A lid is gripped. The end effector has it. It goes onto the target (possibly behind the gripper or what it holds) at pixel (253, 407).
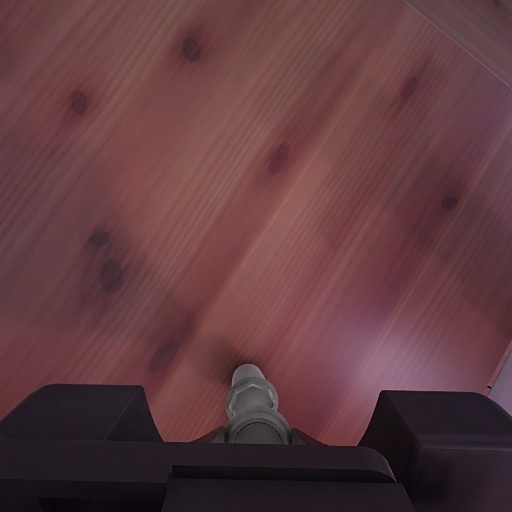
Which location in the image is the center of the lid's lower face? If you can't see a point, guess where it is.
(258, 440)
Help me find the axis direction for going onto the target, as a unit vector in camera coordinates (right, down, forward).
[-0.13, -0.01, 0.99]
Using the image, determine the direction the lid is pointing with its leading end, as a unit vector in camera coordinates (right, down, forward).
[0.01, 0.08, 1.00]
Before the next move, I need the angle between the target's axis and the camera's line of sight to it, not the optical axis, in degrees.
31.7°
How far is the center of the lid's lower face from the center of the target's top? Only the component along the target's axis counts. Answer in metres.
0.0328 m
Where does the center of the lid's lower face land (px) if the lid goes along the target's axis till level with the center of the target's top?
(251, 404)
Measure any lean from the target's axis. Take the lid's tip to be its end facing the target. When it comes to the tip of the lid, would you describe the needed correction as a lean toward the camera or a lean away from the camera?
Toward
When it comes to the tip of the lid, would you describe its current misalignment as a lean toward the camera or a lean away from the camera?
Away
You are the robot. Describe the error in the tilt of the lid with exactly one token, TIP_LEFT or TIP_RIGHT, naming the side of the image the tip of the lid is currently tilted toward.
TIP_RIGHT
